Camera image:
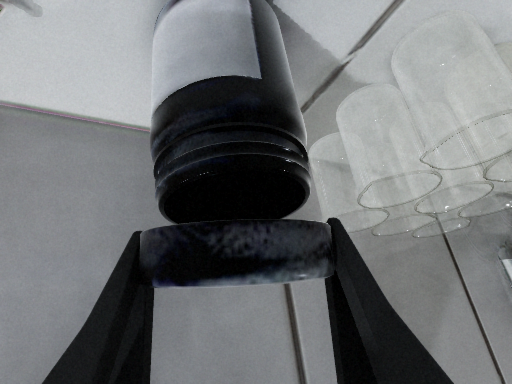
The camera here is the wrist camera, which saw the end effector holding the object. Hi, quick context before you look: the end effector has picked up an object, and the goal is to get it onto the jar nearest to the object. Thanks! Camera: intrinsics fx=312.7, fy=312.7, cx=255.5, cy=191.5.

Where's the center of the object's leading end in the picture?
[237, 231]
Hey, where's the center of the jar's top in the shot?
[236, 206]
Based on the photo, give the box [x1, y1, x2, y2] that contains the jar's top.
[158, 167, 310, 232]
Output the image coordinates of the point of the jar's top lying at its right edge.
[310, 198]
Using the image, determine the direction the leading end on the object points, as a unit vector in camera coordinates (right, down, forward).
[-0.05, -0.98, 0.21]
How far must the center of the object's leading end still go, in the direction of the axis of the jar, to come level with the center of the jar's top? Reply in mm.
11 mm
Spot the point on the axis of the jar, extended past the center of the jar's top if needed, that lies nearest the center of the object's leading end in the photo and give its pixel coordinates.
[239, 234]
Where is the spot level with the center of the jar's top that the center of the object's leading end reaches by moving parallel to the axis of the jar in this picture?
[234, 202]
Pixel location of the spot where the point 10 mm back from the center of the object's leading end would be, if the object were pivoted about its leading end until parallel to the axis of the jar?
[239, 258]
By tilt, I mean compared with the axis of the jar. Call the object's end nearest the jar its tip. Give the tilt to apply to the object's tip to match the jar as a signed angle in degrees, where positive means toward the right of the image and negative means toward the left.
-4°
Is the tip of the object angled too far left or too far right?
Too far right
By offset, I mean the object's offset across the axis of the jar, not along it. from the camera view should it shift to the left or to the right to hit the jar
to the right
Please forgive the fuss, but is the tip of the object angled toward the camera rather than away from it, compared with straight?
Yes
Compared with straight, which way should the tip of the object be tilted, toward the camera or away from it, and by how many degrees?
Away from the camera, 14°
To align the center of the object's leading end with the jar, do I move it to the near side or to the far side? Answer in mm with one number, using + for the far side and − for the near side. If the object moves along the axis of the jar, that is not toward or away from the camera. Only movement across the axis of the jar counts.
+4
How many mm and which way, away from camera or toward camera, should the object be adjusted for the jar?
4 mm away from the camera.
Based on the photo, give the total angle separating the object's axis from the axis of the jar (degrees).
14
